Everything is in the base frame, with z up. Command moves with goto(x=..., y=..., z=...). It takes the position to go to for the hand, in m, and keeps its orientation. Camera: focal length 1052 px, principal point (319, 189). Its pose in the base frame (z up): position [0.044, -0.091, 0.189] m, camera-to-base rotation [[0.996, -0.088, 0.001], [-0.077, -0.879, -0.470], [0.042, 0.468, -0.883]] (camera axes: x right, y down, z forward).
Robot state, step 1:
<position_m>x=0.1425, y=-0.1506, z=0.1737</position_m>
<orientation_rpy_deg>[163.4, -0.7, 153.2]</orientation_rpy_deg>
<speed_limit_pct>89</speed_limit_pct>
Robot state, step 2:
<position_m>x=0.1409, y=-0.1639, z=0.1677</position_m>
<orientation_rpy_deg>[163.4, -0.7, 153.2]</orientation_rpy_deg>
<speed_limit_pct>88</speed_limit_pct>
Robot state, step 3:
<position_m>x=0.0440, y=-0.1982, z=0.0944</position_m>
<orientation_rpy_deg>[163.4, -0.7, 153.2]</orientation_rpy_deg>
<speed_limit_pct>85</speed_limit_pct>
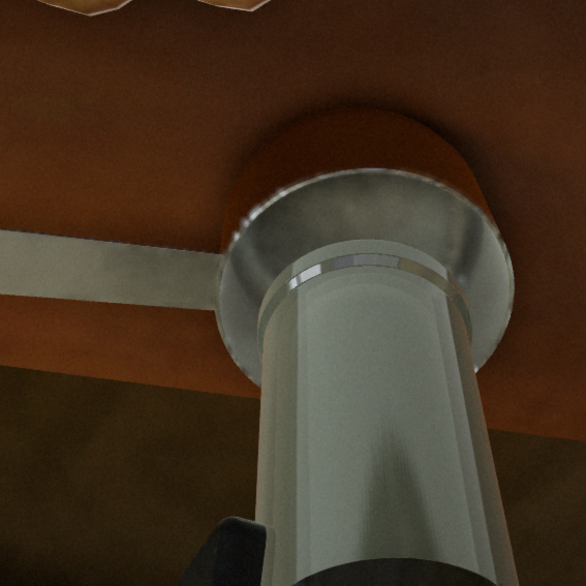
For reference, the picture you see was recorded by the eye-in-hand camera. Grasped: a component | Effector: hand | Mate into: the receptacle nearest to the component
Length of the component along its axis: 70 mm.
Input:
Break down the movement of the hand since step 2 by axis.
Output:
x=-0.0969, y=-0.0343, z=-0.0733
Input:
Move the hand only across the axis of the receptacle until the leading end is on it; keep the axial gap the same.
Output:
goto(x=0.0454, y=-0.2097, z=0.0944)
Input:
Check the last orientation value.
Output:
[163.4, -0.7, 153.2]
